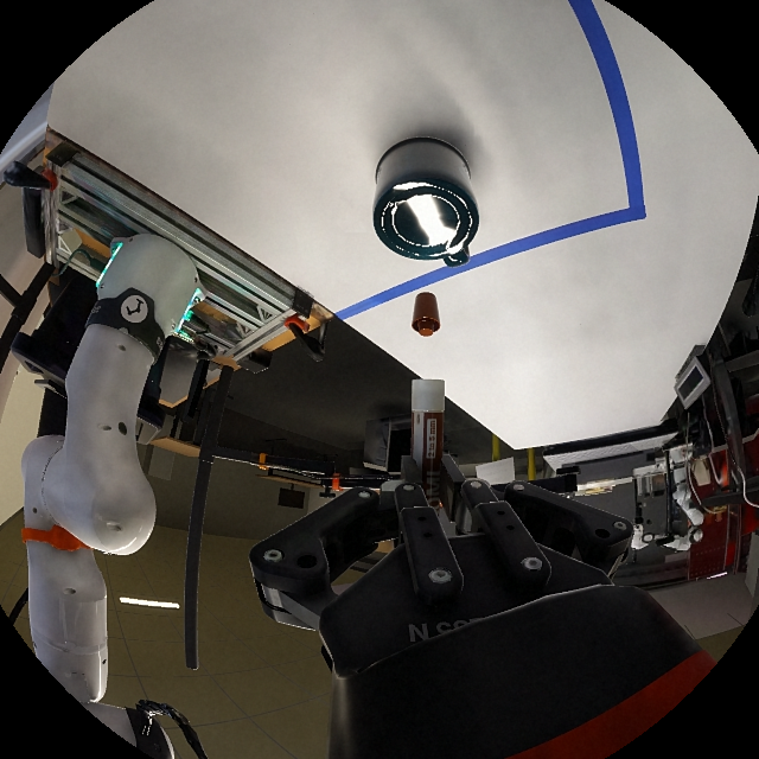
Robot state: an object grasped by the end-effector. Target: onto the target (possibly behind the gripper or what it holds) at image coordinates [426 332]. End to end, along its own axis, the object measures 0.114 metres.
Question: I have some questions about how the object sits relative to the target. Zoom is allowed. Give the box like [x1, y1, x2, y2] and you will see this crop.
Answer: [330, 280, 500, 450]
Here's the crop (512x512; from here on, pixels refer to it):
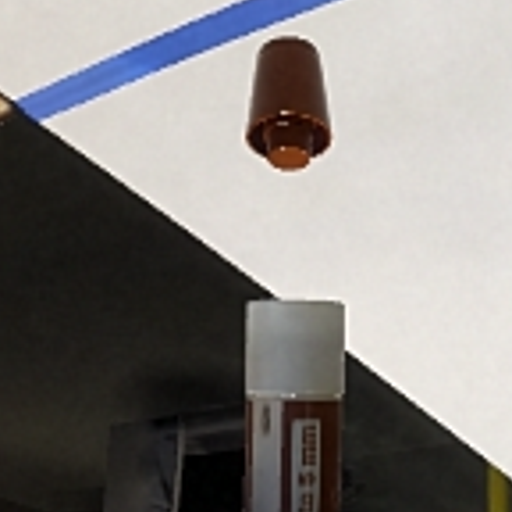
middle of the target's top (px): (289, 159)
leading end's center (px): (296, 302)
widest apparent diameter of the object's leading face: 97 px
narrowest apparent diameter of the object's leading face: 7 px
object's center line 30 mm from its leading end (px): (292, 468)
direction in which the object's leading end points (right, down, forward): [0.02, -1.00, 0.07]
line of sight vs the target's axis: 56°
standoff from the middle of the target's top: 37.6 mm
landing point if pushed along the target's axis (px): (296, 132)

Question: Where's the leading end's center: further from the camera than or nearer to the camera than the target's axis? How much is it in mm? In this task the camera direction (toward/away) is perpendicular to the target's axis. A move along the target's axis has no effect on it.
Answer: nearer, 9.7 mm

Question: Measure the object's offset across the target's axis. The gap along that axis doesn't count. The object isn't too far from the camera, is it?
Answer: No, it isn't.

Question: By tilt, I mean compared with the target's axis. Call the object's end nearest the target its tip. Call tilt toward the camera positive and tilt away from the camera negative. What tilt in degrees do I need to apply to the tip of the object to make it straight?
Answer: -21°

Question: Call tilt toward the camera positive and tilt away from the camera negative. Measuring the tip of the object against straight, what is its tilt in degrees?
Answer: +21°

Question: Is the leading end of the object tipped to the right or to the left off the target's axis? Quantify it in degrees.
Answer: 0°
